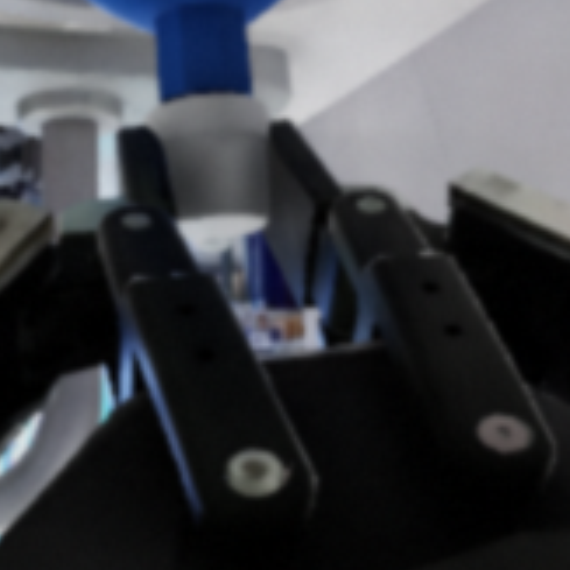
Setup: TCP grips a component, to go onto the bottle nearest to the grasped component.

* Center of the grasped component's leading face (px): (205, 116)
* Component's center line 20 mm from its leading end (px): (213, 213)
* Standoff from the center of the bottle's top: 3.3 mm
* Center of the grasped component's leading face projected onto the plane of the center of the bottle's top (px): (204, 100)
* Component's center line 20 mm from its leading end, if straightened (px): (212, 214)
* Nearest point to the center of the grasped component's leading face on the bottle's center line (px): (207, 119)

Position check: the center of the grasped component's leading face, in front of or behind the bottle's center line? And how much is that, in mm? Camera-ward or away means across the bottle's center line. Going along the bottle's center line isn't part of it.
Unclear from this view: somewhere between 8.0 mm in front and 2.0 mm behind. I'd look again from closer, or from another side.

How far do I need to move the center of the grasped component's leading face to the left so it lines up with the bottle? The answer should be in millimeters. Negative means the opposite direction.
-0.4
